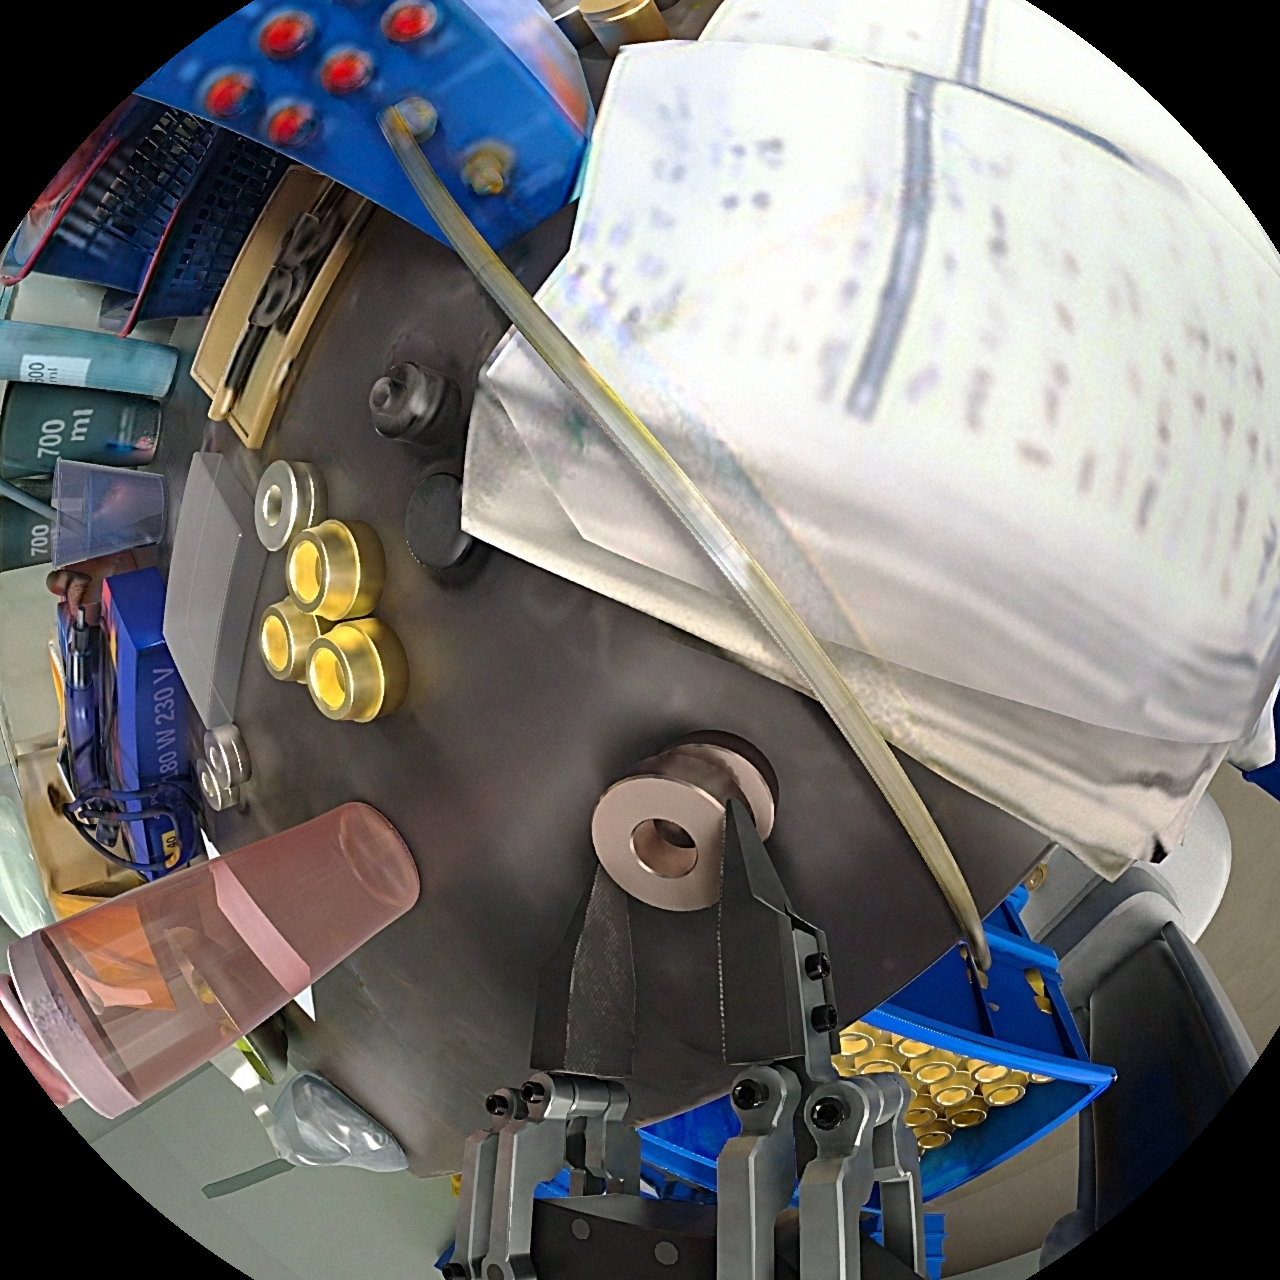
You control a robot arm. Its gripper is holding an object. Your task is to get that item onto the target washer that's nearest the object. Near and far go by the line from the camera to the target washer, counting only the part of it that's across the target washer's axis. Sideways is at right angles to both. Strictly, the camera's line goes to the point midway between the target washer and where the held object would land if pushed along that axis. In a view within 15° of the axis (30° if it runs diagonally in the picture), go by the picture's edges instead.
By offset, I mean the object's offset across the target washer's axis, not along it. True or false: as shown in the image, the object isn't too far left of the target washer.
False

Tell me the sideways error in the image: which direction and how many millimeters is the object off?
Left, 3 mm

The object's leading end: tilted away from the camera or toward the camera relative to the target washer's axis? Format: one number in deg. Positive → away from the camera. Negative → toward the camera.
-3

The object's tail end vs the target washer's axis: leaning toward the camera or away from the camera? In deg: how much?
away, 3°

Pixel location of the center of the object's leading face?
(681, 822)

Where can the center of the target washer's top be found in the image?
(702, 810)

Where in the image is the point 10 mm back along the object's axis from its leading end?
(668, 842)

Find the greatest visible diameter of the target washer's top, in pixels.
141 px

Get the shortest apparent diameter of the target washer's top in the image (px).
121 px

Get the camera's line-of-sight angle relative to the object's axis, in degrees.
36°

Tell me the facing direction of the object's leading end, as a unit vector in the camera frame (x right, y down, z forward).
[0.40, -0.18, 0.90]

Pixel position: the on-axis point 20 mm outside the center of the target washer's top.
(682, 846)

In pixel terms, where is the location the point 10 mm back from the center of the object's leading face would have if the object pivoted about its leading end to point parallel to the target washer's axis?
(670, 840)

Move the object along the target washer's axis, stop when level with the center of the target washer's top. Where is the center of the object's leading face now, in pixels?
(692, 805)
